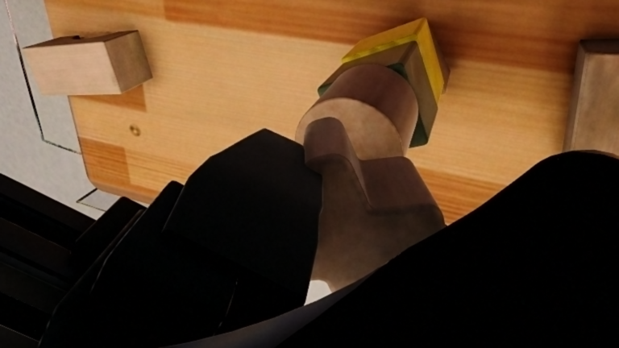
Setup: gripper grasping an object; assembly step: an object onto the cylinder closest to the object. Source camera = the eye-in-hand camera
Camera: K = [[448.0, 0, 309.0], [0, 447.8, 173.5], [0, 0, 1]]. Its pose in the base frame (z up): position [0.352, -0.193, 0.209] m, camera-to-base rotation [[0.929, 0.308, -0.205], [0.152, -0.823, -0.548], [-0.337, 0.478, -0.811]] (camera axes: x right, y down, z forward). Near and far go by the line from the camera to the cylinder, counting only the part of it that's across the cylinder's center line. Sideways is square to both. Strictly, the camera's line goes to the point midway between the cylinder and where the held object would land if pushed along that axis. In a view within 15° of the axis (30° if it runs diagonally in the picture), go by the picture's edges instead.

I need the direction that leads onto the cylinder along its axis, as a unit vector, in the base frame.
[0.00, 0.00, -1.00]
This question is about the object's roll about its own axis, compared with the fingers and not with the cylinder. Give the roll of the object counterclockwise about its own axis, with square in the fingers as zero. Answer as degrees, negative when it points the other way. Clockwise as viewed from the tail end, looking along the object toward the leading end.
+1
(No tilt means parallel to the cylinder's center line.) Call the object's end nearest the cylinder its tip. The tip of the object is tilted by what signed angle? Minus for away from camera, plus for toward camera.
-17°
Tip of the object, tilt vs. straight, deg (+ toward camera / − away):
-17°
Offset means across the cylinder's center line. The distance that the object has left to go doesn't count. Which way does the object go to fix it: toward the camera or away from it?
Away from the camera, 3 mm.
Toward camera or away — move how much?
3 mm away from the camera.
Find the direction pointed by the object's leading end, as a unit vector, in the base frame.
[-0.29, -0.21, -0.93]
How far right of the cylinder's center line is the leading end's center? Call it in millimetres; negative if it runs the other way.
+3
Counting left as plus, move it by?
3 mm
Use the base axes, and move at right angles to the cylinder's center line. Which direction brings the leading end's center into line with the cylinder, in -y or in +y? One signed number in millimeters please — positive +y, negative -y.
-2
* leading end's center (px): [340, 189]
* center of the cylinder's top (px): [346, 152]
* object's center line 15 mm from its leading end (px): [344, 221]
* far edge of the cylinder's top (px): [323, 192]
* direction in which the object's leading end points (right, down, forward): [0.02, -0.36, 0.93]
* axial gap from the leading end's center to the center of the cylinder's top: 19 mm
